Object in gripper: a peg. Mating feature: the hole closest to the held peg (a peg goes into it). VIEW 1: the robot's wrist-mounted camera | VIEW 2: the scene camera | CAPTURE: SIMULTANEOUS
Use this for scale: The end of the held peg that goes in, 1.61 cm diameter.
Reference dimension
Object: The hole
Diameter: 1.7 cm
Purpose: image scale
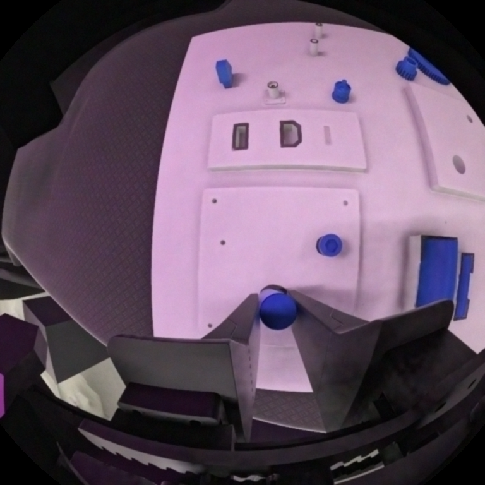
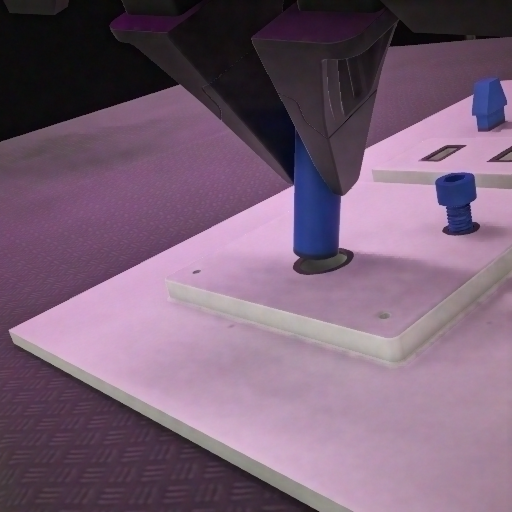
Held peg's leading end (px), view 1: (269, 301)
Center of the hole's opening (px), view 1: (274, 300)
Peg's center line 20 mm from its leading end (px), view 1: (271, 304)
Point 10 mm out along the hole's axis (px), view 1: (272, 304)
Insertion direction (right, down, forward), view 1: [0.22, 0.03, 0.98]
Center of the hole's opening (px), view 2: (323, 260)
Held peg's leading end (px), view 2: (315, 252)
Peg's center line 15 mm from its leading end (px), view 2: (316, 212)
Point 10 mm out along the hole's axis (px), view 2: (317, 234)
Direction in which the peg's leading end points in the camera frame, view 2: [0.01, 0.93, 0.37]
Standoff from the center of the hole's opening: 2.8 mm
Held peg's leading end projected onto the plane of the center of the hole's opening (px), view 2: (317, 259)
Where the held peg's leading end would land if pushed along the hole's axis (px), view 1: (269, 300)
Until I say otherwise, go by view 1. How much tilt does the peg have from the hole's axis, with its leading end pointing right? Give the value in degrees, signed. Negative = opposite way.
-10
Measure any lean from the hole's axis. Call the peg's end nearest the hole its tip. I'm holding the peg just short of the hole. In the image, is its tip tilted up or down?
Down
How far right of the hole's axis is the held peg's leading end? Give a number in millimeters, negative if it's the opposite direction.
-3.1
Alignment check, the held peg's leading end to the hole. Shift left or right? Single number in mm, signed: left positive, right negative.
-3.1
